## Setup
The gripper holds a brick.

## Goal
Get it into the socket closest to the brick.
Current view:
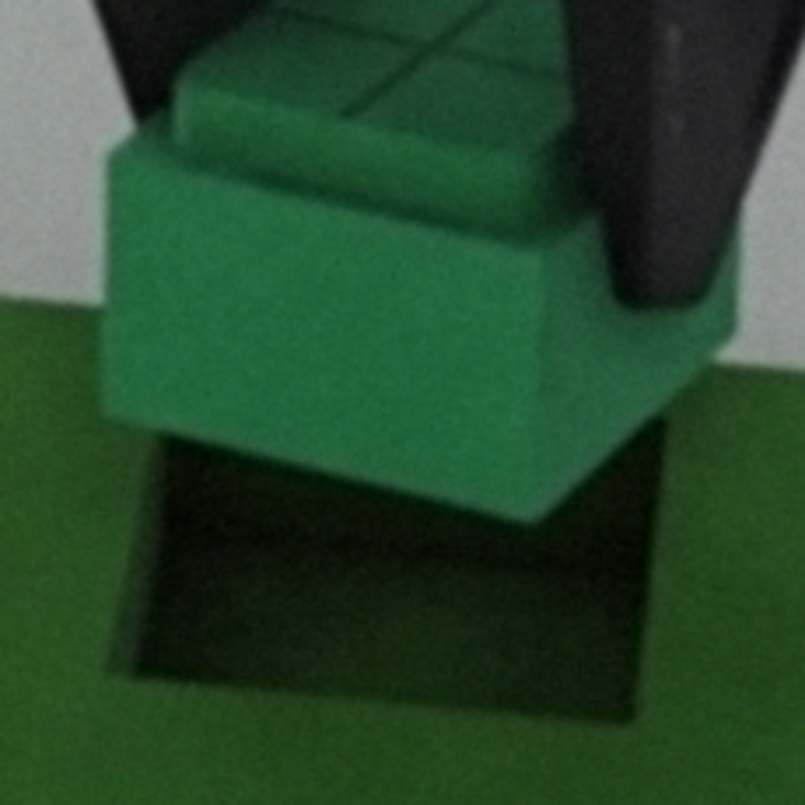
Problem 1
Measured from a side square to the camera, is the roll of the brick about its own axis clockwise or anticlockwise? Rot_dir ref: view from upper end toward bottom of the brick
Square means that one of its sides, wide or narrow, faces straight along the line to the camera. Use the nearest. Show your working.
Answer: Across its bottom, its midline runs from (213, 323) to (639, 428)
Square to the camera, that would run from (185, 368) to (662, 382)
So it's rolled about 26° clockwise
Final answer: clockwise
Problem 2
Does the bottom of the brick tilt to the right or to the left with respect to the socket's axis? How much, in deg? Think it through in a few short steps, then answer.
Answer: Bottom at (423, 375)
20 mm back along its center line: (431, 102)
If it were straight, that would be at (438, 125)
The difference has a component of 8.0 px to the left
At about 15.27 px/mm, that's 8.0 / 15.27 = 0.5 mm
Its upper end leans asin(0.5 / 20) = 1° that way, so its bottom points to the right
Final answer: right, 1°
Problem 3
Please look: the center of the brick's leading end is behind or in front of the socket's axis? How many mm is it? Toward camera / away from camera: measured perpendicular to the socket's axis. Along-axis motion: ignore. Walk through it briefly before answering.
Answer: Bottom at (423, 375), socket at (393, 543)
Gap along the axis ≈ 11.7 mm
Pushed straight in, it lands at (415, 516)
Its miss has a component of 28.3 px away from the viewer
Scale that way ≈ 8.8 px/mm
Offset = 28.3 / 8.8 = 3.2 mm
Final answer: behind, 3.2 mm
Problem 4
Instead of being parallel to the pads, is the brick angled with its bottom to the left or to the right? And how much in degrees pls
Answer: 0°
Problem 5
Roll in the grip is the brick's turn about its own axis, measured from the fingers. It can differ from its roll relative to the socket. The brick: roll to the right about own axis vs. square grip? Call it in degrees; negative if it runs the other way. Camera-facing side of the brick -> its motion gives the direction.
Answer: 0
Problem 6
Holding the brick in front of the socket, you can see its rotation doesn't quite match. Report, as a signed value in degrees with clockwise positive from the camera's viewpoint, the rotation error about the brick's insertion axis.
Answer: +22 degrees
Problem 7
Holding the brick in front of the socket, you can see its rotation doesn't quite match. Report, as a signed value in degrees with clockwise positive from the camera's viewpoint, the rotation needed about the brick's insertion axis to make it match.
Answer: -22 degrees
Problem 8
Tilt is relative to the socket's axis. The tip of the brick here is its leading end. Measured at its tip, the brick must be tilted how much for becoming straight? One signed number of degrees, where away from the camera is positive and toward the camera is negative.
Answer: +9°
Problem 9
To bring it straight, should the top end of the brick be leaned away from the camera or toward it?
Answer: Lean it 9 degrees toward the camera.
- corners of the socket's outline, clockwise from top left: (166, 371), (669, 418), (633, 726), (103, 675)
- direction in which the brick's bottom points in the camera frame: [-0.01, 0.91, 0.43]
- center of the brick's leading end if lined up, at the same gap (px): (401, 402)
